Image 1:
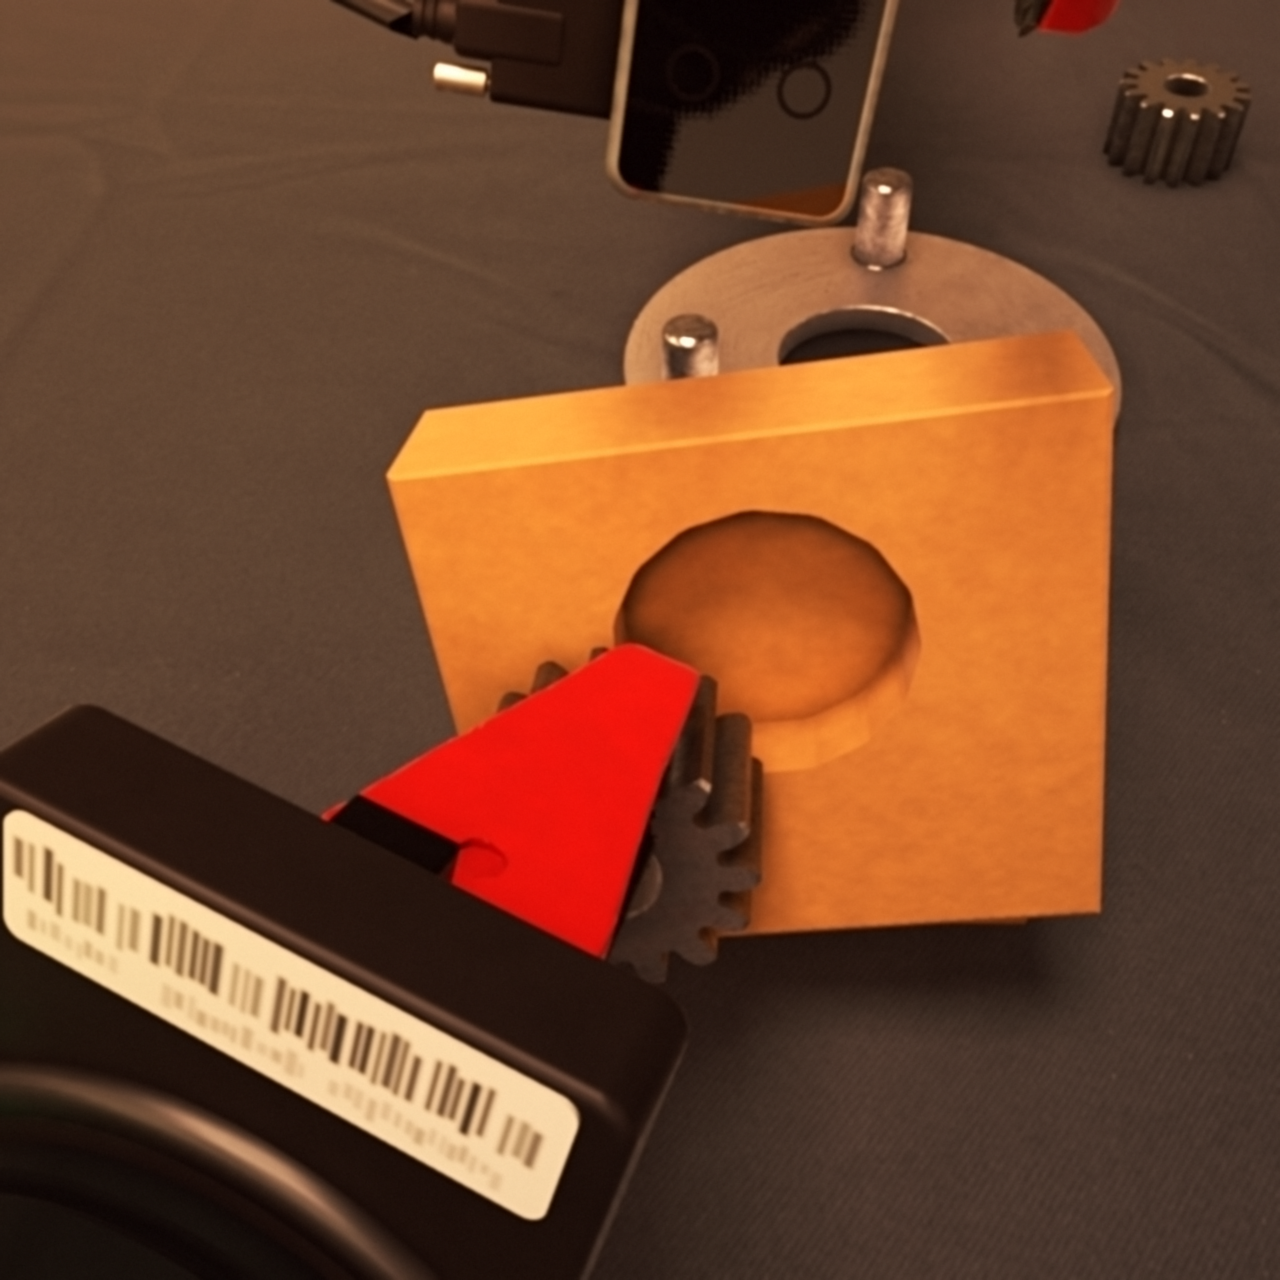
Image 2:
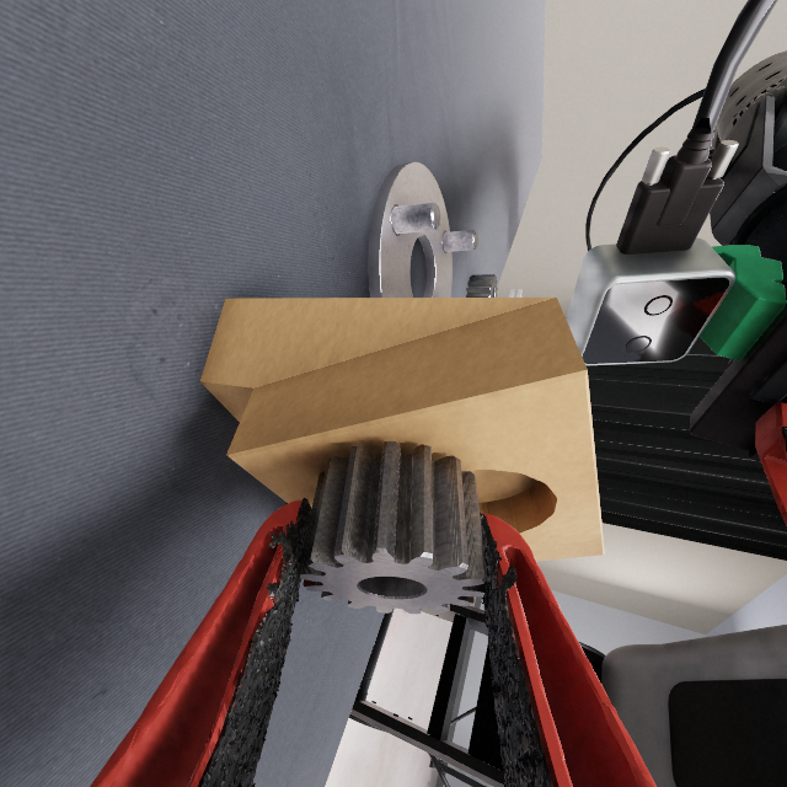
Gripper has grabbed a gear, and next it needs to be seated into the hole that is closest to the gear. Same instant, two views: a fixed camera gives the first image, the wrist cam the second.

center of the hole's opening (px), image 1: (765, 649)
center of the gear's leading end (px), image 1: (623, 763)
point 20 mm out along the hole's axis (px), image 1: (765, 728)
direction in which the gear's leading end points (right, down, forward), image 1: [0.09, -0.51, 0.85]
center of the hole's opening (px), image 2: (479, 509)
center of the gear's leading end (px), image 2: (397, 486)
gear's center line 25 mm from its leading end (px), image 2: (392, 586)
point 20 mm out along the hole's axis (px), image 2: (486, 580)
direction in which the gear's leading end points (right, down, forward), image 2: [0.06, -0.72, 0.69]
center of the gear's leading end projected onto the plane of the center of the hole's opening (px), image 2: (398, 479)
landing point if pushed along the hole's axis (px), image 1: (624, 755)
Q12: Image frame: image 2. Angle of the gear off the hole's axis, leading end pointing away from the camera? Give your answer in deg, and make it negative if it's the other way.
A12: 1
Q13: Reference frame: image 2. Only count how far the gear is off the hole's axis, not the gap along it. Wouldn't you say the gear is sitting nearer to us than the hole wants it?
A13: Yes
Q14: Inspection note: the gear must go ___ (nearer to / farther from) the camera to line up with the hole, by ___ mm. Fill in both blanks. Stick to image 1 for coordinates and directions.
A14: Nearer to, 20.8 mm
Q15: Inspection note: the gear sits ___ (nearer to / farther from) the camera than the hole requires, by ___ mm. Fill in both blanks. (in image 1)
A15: Farther from, 20.8 mm
